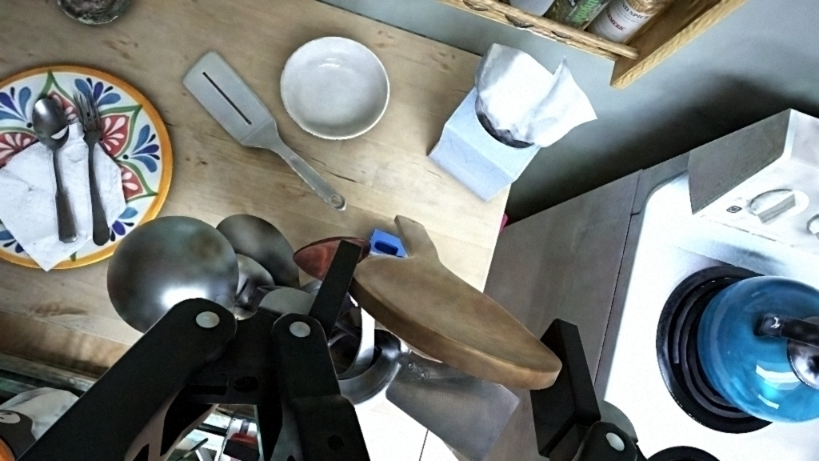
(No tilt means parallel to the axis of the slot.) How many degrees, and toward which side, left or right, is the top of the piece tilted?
5 degrees, left
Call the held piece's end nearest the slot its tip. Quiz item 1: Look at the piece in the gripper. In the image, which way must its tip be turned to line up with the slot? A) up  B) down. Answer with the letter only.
B
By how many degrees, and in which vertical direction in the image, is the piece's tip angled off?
14° up
